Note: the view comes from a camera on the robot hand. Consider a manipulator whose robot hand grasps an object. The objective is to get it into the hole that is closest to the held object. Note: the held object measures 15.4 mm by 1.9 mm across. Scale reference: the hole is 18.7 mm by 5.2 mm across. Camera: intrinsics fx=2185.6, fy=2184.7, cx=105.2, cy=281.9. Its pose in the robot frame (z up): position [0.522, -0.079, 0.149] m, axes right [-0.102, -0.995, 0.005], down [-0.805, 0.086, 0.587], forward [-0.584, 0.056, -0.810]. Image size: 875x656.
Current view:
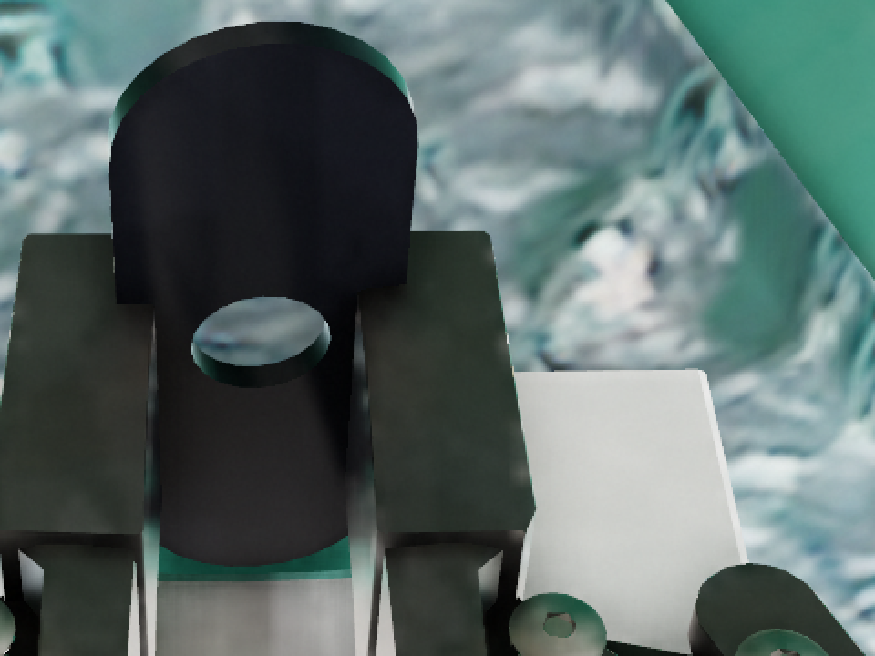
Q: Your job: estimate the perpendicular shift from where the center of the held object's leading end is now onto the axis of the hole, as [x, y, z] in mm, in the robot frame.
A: [0.4, 0.6, -1.9]

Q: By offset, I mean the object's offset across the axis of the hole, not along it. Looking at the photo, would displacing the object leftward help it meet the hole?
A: Yes

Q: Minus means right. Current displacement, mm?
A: -0.8 mm

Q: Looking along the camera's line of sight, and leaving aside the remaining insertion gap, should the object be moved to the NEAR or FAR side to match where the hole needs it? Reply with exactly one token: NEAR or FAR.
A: FAR

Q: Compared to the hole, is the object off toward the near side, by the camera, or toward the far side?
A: Toward the near side, 1.9 mm.

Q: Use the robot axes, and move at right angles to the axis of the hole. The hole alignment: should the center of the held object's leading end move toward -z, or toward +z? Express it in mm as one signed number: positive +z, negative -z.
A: -1.9

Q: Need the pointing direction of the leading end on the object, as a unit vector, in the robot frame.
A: [-0.98, 0.06, -0.20]

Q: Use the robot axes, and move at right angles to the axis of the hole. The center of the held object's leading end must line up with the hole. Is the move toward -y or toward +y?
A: +y

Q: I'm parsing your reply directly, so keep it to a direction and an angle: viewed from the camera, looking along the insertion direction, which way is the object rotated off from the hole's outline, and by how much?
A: counterclockwise 4°

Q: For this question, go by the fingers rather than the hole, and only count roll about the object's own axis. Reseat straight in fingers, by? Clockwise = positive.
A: +6°

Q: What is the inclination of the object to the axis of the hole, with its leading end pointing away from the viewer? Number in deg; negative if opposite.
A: 0

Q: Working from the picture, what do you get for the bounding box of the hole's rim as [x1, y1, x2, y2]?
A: [92, 504, 394, 573]

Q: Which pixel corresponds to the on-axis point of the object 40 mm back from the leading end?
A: (263, 72)

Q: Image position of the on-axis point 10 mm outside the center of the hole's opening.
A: (244, 439)

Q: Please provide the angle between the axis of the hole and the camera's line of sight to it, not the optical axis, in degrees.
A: 36°

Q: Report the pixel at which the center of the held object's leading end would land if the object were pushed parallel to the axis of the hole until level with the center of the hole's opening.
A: (255, 564)
